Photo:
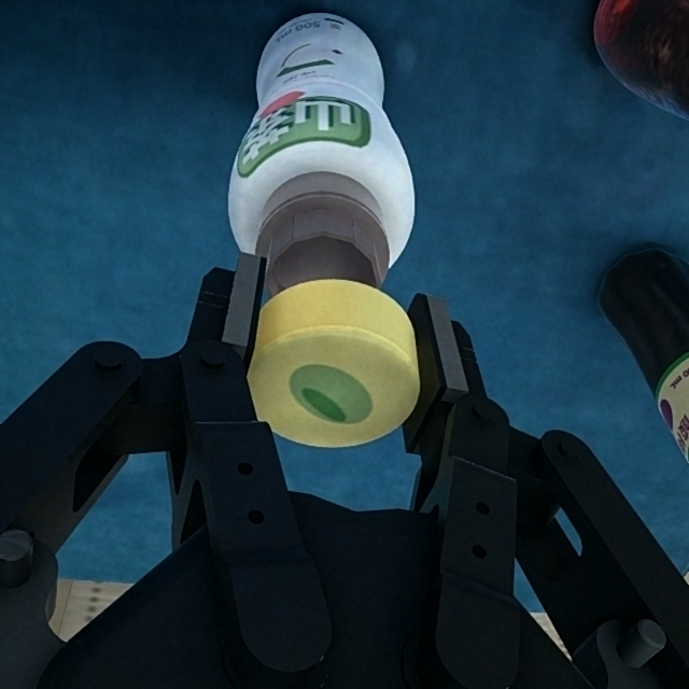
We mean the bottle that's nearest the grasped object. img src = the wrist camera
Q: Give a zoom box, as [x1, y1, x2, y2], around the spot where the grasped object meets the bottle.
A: [110, 120, 450, 460]
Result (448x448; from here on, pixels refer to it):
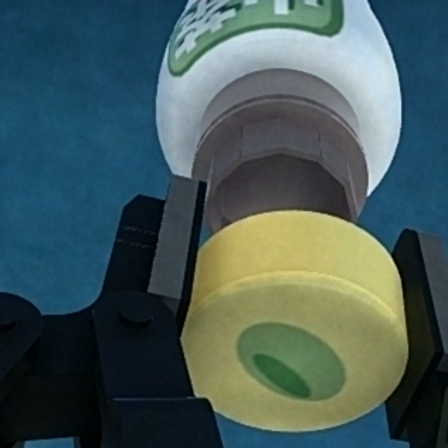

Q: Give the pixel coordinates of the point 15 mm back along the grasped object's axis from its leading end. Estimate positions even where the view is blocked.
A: (292, 350)

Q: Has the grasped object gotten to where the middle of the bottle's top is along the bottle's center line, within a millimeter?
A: No

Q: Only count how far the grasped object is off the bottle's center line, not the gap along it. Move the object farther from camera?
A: Yes

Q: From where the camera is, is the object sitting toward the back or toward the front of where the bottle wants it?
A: front

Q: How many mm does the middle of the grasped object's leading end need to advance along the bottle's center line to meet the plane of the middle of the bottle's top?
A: 36.7 mm

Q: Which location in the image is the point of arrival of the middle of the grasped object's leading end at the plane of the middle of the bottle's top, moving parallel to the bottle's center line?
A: (290, 193)

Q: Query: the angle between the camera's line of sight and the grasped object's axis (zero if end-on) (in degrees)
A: 44°

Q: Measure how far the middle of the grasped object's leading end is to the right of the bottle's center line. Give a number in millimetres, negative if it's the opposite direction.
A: +2.3

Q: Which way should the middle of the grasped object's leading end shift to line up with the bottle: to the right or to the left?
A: Left

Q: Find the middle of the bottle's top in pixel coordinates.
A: (280, 217)

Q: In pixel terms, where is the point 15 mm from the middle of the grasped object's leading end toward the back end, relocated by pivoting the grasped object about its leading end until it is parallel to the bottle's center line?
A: (294, 342)

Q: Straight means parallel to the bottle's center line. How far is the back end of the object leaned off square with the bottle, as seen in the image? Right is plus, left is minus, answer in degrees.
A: -2°

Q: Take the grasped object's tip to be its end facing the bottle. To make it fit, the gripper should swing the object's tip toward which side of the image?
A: Left

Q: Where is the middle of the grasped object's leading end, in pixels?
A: (293, 291)

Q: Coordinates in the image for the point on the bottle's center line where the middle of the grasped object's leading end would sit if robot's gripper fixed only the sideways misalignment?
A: (281, 317)

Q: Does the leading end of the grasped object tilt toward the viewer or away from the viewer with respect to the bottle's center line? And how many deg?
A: Toward, 8°

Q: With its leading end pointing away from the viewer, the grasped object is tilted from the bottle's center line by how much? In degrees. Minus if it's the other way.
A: -8

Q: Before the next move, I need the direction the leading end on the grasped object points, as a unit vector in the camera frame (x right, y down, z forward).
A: [0.00, -0.69, 0.72]
